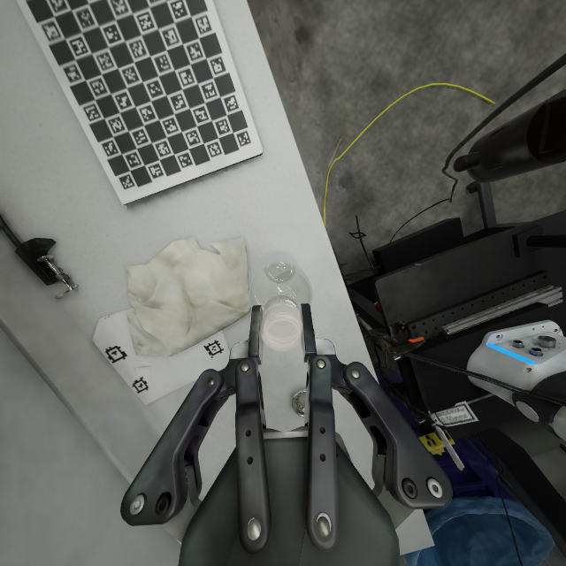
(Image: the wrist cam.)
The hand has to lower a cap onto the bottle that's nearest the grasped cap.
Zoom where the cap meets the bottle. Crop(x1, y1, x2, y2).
crop(230, 260, 330, 360)
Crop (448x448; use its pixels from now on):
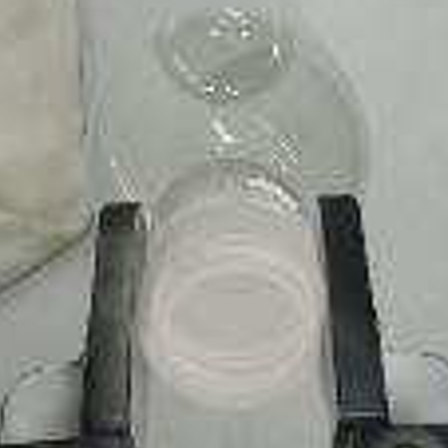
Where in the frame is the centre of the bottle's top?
[229, 240]
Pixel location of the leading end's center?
[232, 268]
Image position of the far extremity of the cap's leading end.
[234, 343]
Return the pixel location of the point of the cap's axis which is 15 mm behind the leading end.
[234, 317]
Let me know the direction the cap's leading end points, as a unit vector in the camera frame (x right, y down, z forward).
[-0.02, -0.33, 0.94]
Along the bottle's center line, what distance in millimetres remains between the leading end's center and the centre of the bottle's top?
12.5 mm
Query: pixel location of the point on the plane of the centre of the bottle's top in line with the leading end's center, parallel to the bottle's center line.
[231, 241]
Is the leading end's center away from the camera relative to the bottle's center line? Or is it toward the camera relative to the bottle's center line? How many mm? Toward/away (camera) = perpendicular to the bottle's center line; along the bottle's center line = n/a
Away, 0.2 mm
